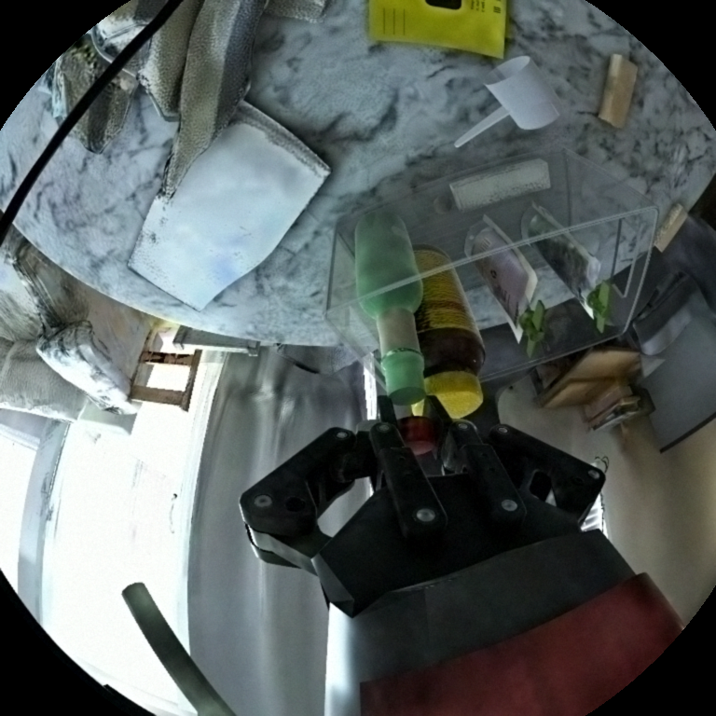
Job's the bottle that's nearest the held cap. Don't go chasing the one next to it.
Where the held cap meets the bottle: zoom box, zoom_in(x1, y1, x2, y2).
zoom_in(350, 370, 450, 470)
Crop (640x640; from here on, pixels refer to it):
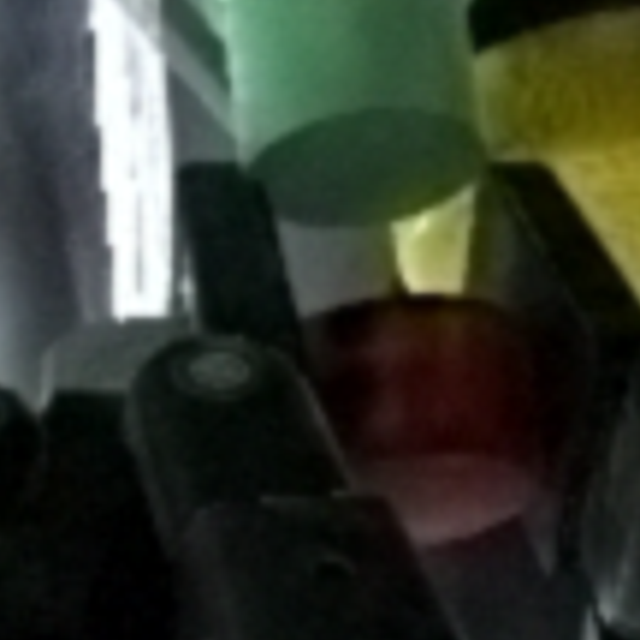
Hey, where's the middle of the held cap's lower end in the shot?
(387, 358)
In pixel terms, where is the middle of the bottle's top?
(365, 172)
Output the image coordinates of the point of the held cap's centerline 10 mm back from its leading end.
(399, 467)
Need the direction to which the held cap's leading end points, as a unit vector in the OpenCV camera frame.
[-0.02, -0.78, 0.63]
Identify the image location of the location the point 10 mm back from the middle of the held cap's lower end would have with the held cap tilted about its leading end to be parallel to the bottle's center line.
(400, 470)
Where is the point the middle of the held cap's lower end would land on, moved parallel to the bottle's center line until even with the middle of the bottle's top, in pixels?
(365, 184)
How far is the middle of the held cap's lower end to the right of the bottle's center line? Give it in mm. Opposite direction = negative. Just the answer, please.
-0.1
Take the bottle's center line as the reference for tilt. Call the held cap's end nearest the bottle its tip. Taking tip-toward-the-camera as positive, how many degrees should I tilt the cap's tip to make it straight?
3 degrees
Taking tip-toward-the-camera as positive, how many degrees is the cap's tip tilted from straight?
-3 degrees
